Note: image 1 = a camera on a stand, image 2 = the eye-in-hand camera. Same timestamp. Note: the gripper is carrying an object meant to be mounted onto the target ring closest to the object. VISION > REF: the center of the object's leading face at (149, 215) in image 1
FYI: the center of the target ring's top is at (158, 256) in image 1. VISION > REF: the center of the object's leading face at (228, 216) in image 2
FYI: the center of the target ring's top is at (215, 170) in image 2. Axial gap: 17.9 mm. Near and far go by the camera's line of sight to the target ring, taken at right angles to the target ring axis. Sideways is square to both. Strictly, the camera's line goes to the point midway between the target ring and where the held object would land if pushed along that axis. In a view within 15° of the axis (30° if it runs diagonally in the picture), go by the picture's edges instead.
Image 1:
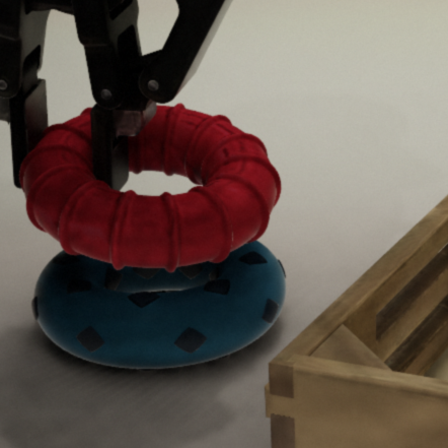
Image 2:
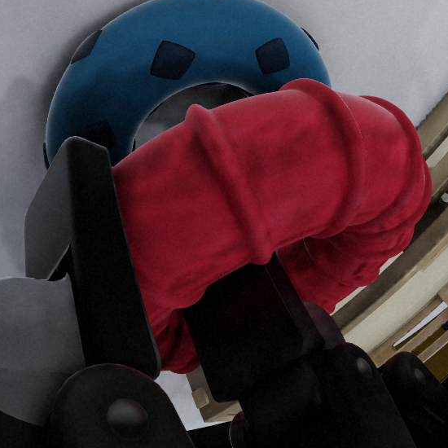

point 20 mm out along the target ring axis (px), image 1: (154, 207)
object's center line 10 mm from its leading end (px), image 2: (244, 247)
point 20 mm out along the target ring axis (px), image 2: (242, 214)
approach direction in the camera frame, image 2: [-0.32, -0.49, 0.81]
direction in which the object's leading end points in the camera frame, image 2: [-0.35, -0.65, 0.67]
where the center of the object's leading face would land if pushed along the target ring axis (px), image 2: (206, 177)
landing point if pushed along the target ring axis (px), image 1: (152, 259)

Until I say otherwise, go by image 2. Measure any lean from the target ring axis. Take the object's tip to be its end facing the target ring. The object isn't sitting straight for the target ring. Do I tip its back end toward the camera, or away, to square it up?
Toward

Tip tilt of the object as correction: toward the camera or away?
As correction, the tip should be tilted 11.7° away from the camera.

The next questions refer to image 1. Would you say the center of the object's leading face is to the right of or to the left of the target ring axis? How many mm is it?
left, 2.3 mm
